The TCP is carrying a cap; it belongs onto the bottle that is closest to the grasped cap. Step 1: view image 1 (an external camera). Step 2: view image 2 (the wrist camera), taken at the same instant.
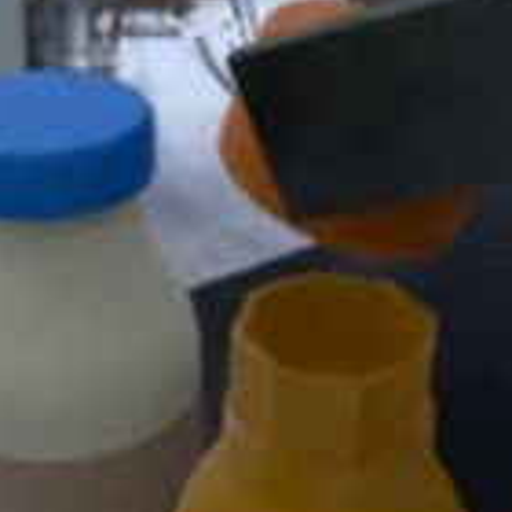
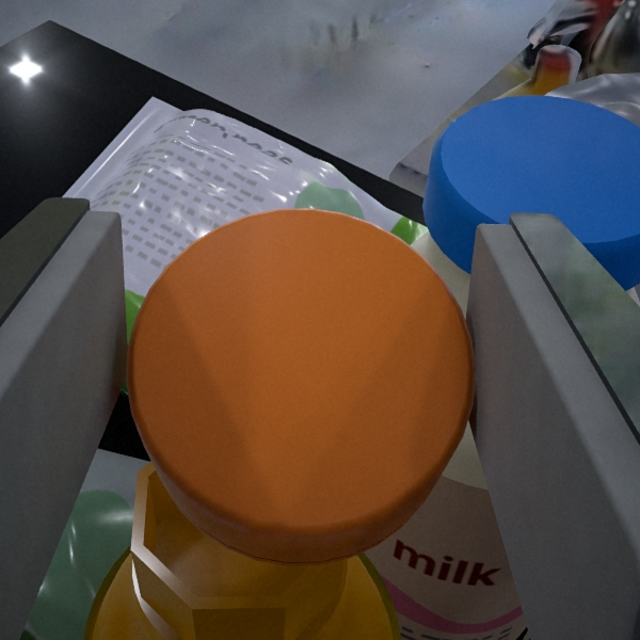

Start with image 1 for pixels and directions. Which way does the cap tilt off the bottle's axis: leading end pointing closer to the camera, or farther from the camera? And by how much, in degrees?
farther, 5°
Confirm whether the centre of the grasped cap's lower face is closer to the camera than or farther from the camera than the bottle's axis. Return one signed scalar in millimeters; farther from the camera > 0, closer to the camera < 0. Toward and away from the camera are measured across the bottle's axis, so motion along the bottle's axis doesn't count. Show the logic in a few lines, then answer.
Image 1: leading end at (338, 180), bottle at (335, 324)
Image 2: leading end at (297, 412), bottle at (238, 508)
Let g be the gap along the axis, d the offset away from image 1's camera, and s the offset to the right in image 1
s ≈ -0.9 mm
In image 1 it looks 18.0 mm out along the axis: 0.84 g + 0.54 d = 18.0
In image 2 it looks 6.7 mm across the axis (right is positive): 0.99 d + 0.11 s = 6.7
Solving: g = 17.0 mm, d = 6.9 mm
Answer: 6.9
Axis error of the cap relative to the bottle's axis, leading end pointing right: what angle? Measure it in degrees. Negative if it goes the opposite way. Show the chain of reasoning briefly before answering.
Leading end at (338, 180)
10 mm back along its center line: (368, 114)
If it were straight, that would be at (342, 106)
The difference has a component of 26.0 px right
At about 8.18 px/mm, that's 26.0 / 8.18 = 3.2 mm
Its back end leans asin(3.2 / 10) = 19° that way, so its leading end points left
Answer: -19
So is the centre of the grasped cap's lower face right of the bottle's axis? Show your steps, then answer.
Leading end at (338, 180), bottle at (335, 324)
Gap along the axis ≈ 16.9 mm
Pushed straight on, it lands at (330, 296)
Its miss has a component of 6.6 px left
Scale that way ≈ 7.67 px/mm
Offset = 6.6 / 7.67 = 0.9 mm
Answer: no
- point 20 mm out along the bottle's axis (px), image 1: (345, 182)
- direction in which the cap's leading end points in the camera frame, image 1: [-0.34, 0.80, 0.50]
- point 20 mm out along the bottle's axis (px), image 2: (235, 410)
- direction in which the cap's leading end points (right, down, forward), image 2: [0.02, 0.40, 0.92]
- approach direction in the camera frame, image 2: [-0.01, 0.68, 0.73]
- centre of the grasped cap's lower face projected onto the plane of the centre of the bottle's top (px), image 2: (293, 493)
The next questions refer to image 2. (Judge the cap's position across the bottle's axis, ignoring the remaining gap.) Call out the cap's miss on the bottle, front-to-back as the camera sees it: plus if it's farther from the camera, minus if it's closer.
+2.0 mm
